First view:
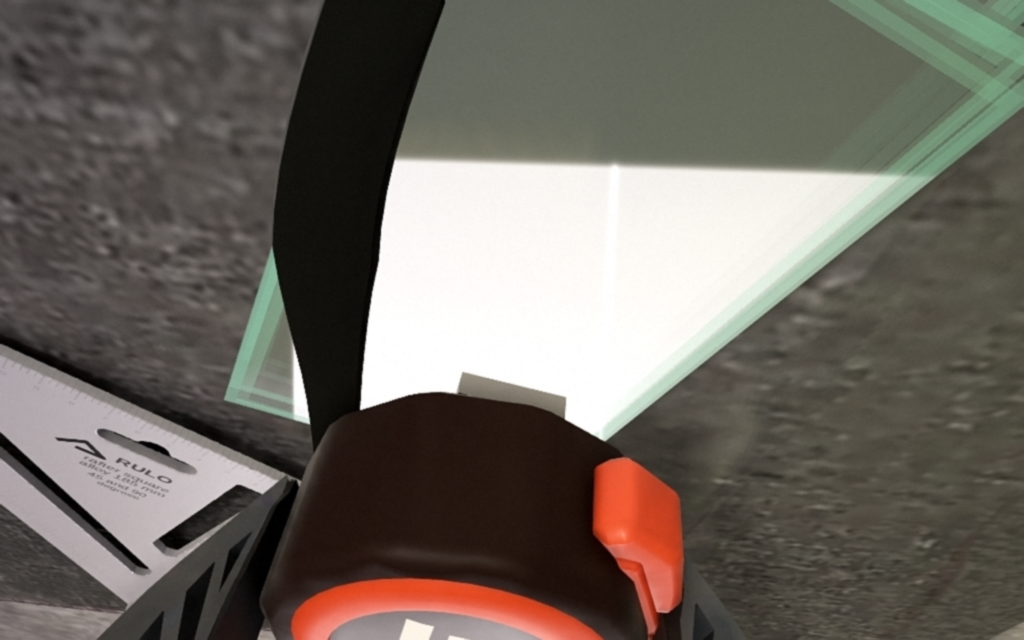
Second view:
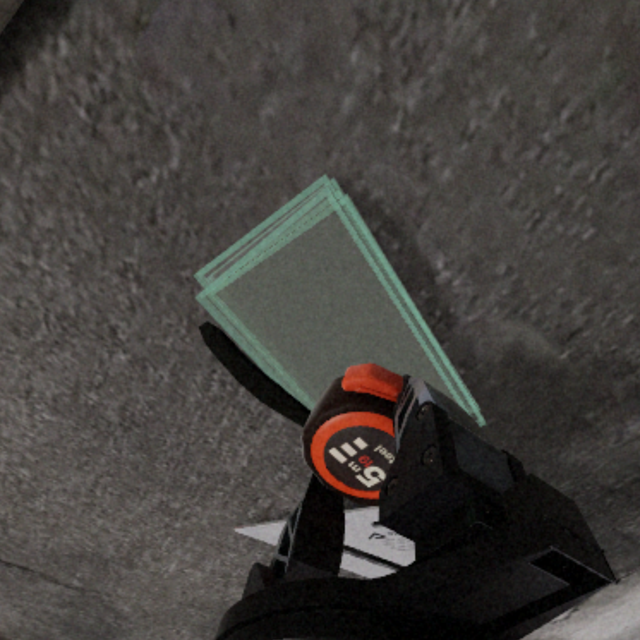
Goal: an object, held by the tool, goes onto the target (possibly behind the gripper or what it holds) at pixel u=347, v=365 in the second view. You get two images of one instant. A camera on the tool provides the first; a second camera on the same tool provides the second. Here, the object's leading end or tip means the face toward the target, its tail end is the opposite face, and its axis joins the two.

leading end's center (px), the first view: (422, 349)
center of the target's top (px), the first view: (513, 284)
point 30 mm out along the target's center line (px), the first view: (496, 421)
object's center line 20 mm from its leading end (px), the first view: (396, 450)
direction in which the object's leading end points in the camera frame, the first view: [0.10, -0.70, 0.71]
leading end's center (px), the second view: (318, 396)
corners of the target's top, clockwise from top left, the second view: (190, 293), (328, 186), (476, 423), (359, 474)
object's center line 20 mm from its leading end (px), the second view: (308, 418)
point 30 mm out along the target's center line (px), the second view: (343, 395)
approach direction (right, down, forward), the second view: [0.03, -0.60, 0.80]
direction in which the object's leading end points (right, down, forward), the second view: [0.15, -0.54, 0.83]
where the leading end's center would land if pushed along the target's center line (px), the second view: (323, 374)
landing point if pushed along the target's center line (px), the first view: (443, 248)
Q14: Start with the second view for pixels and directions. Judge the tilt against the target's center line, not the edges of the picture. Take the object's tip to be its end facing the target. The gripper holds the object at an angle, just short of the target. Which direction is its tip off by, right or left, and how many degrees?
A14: Right, 7 degrees
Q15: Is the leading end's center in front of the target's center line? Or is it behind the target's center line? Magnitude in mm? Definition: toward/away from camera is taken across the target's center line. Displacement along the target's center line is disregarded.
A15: behind, 9.1 mm
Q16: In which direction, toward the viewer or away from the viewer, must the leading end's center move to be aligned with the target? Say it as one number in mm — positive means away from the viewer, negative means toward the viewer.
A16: -9.1
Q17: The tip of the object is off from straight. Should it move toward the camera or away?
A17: toward
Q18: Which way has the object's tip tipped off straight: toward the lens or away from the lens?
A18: Away from the lens, by 2°.
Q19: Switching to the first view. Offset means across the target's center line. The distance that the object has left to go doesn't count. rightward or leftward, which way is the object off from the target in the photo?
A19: leftward
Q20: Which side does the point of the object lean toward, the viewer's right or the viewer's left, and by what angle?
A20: The viewer's right, 2°
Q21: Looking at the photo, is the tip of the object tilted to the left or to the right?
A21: To the right.
